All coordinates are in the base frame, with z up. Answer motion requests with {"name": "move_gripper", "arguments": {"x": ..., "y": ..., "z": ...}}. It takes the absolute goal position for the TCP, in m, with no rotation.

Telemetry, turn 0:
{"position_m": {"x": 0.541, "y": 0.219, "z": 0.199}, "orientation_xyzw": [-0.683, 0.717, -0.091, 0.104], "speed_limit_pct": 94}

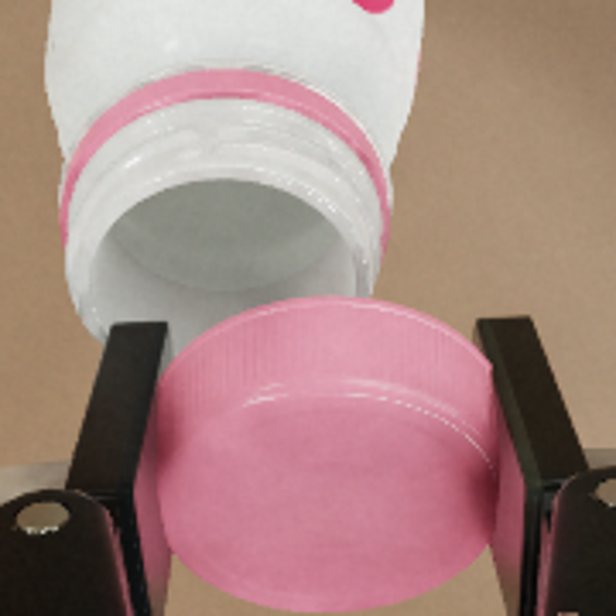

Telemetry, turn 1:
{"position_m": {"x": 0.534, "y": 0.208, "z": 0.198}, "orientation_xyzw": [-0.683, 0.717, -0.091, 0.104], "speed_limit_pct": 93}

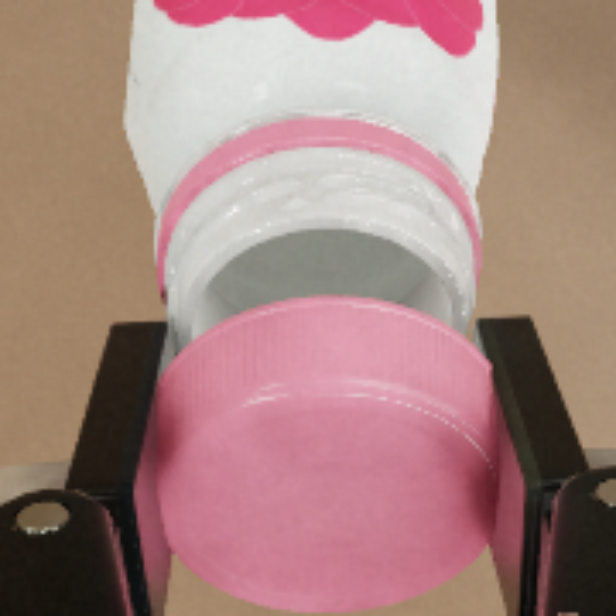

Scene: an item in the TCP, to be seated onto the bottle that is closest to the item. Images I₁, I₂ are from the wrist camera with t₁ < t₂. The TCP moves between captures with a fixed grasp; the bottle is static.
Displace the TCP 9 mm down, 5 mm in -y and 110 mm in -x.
{"name": "move_gripper", "arguments": {"x": 0.424, "y": 0.203, "z": 0.189}}

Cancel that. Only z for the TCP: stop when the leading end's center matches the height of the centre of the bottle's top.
{"name": "move_gripper", "arguments": {"x": 0.534, "y": 0.208, "z": 0.187}}
